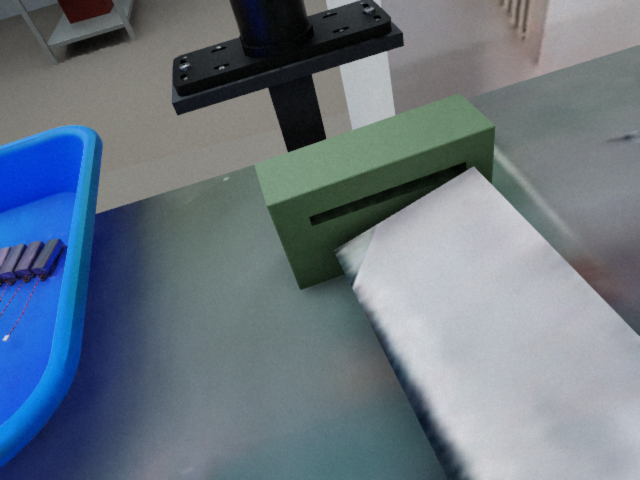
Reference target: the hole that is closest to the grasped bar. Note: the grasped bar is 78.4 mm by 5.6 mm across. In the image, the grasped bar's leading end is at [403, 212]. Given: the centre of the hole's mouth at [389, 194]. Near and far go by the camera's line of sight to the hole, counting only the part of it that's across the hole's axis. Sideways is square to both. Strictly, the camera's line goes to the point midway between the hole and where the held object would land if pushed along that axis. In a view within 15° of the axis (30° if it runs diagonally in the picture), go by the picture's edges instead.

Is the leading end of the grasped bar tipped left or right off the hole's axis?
Left

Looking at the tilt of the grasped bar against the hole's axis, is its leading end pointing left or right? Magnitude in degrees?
Left, 2 degrees

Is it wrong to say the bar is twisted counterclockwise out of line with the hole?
No

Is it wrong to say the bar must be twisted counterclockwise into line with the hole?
Yes

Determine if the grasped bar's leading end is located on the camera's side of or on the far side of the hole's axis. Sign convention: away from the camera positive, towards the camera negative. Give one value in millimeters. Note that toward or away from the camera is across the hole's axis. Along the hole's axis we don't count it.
12

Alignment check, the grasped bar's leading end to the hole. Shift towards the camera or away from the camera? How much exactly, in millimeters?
Towards, 12 mm

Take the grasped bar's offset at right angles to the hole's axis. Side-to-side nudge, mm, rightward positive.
-1 mm

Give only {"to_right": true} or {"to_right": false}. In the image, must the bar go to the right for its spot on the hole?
{"to_right": false}

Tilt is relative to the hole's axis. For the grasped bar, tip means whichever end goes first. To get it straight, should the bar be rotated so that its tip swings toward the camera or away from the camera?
Away from the camera
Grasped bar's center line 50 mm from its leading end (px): [456, 286]
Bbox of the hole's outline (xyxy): [310, 161, 466, 225]
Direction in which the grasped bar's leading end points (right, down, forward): [-0.32, -0.66, 0.68]
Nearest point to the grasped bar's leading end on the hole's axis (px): [392, 199]
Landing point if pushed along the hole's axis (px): [400, 207]
